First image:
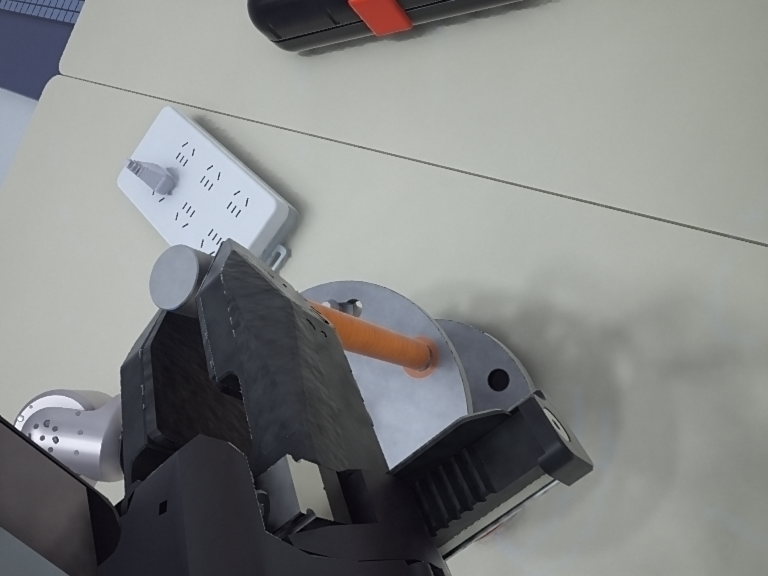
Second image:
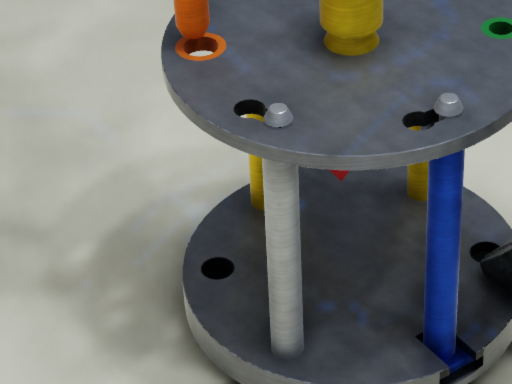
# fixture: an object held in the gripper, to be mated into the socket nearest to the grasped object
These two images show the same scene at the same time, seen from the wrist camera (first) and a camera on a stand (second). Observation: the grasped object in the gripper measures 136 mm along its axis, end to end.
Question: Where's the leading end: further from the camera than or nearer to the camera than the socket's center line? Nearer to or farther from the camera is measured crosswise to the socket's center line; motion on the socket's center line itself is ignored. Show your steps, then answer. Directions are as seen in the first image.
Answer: The first image: leading end at (420, 356), socket at (419, 357)
The second image: leading end at (193, 32), socket at (200, 46)
Let g be the gap along the axis, d the offset away from the first image's camera, and s the offset downward in the first image
s ≈ -0.5 mm
In the first image it looks -0.4 mm out along the axis: 0.45 g + 0.89 d = -0.4
In the second image it looks 5.0 mm out along the axis: 0.84 g - 0.44 d + 0.33 s = 5.0
Solving: g = 4.7 mm, d = -2.8 mm
So: Nearer
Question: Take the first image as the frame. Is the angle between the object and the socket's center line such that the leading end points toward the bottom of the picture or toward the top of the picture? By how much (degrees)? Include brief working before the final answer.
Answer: Leading end at (420, 356)
50 mm back along its center line: (359, 336)
If it were straight, that would be at (359, 338)
The difference has a component of 1.8 px toward the top of the picture
At about 2.85 px/mm, that's 1.8 / 2.85 = 0.6 mm
Its tail end leans asin(0.6 / 50) = 1° that way, so its leading end points toward the bottom of the picture
So: Down, 1°
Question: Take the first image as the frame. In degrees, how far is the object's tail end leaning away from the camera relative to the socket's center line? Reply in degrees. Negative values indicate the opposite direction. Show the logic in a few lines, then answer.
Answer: If it were straight, the object would be seen about 27° from end-on
It's seen about 27° from end-on
Its tail end leans 27 - 27 = 0°
So: 0
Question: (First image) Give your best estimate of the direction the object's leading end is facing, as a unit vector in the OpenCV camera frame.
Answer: [0.48, 0.23, 0.85]
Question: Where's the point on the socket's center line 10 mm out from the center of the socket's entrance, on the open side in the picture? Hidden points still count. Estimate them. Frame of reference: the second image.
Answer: (198, 22)
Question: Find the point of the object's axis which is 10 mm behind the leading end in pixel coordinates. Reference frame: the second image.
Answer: (191, 8)
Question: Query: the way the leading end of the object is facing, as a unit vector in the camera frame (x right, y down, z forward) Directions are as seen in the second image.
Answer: [0.05, 0.78, 0.63]
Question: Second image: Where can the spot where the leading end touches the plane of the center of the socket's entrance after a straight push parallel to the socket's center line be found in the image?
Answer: (194, 43)
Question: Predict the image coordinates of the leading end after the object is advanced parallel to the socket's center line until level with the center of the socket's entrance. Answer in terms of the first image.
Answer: (425, 357)
